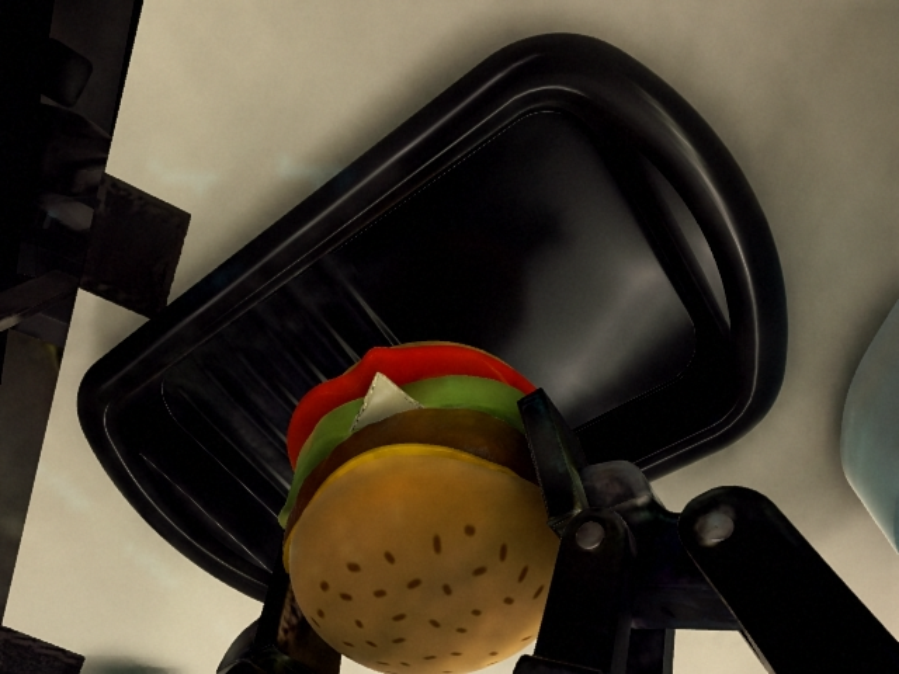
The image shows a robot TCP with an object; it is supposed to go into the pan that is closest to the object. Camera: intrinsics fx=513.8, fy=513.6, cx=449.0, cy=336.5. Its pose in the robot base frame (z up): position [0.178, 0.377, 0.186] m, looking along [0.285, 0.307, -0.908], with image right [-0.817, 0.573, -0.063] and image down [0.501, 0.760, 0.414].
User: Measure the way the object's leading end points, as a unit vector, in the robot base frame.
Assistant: [0.01, -0.18, -0.98]
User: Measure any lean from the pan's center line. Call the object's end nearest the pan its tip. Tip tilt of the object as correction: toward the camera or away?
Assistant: As correction, the tip should be tilted 7° away from the camera.
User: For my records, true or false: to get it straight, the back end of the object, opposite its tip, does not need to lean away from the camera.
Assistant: True
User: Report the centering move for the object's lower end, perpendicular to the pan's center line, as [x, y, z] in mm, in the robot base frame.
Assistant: [15.0, 0.3, 0.0]
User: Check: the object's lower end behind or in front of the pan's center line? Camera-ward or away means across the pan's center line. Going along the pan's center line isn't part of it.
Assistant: in front
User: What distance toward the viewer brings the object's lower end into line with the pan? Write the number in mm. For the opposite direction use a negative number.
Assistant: -11
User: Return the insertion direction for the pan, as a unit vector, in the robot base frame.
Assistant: [0.00, 0.00, -1.00]
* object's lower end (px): (432, 432)
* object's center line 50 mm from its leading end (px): (437, 585)
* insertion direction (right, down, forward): [0.06, -0.41, 0.91]
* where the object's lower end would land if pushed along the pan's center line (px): (438, 393)
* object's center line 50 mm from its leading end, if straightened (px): (410, 564)
